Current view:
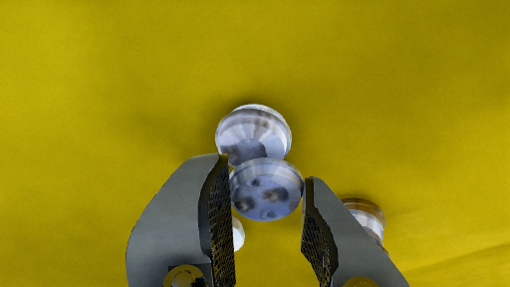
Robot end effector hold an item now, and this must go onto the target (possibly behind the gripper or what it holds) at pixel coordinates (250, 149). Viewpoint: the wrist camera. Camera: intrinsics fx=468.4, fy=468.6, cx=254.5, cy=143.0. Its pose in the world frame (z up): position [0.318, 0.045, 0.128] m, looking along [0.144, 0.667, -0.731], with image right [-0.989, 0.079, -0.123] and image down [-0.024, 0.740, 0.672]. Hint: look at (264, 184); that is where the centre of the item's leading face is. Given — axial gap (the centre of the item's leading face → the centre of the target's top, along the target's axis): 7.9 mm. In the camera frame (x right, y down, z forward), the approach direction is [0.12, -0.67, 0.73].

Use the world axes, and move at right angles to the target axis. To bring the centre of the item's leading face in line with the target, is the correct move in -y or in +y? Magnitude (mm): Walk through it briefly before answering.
Move right ≈ -6.6 mm, along [-0.98, 0.19, 0.00]
Move away from the camera ≈ -7.4 mm, along [0.19, 0.98, 0.00]
y: -6.6 × 0.19 + -7.4 × 0.98 = -8.5 mm
Final answer: -y, 8.5 mm
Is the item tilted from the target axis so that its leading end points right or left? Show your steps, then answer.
Leading end at (264, 184)
10 mm back along its center line: (266, 206)
If it were straight, that would be at (261, 207)
The difference has a component of 4.7 px right
At about 3.11 px/mm, that's 4.7 / 3.11 = 1.5 mm
Its tail end leans asin(1.5 / 10) = 9° that way, so its leading end points left
Final answer: left
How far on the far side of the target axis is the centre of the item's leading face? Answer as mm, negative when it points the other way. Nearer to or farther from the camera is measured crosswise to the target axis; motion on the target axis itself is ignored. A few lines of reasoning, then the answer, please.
Leading end at (264, 184), target at (250, 149)
Gap along the axis ≈ 7.9 mm
Pushed straight on, it lands at (267, 167)
Its miss has a component of 15.3 px away from the camera
Scale that way ≈ 2.06 px/mm
Offset = 15.3 / 2.06 = 7.4 mm
Final answer: 7.4
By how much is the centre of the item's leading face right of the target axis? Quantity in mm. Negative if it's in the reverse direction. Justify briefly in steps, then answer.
Leading end at (264, 184), target at (250, 149)
Gap along the axis ≈ 7.9 mm
Pushed straight on, it lands at (267, 167)
Its miss has a component of 19.3 px right
Scale that way ≈ 2.9 px/mm
Offset = 19.3 / 2.9 = 6.7 mm
Final answer: 6.7
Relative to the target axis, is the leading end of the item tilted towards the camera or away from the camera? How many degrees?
away, 3 deg
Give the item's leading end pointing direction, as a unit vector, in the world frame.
[0.16, 0.02, -0.99]
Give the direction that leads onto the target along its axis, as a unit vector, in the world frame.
[0.00, 0.00, -1.00]
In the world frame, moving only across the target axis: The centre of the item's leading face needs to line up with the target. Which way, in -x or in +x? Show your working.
Move right ≈ -6.6 mm, along [-0.98, 0.19, 0.00]
Move away from the camera ≈ -7.4 mm, along [0.19, 0.98, 0.00]
x: -6.6 × -0.98 + -7.4 × 0.19 = 5.1 mm
Final answer: +x
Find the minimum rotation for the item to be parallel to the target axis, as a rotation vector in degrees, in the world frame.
[-1, 9, 0]
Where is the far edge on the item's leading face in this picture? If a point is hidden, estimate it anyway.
(260, 209)
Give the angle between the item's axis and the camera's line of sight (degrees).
46 deg
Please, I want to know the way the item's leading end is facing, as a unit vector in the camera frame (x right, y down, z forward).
[-0.03, -0.65, 0.76]
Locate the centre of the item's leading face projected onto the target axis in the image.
(247, 166)
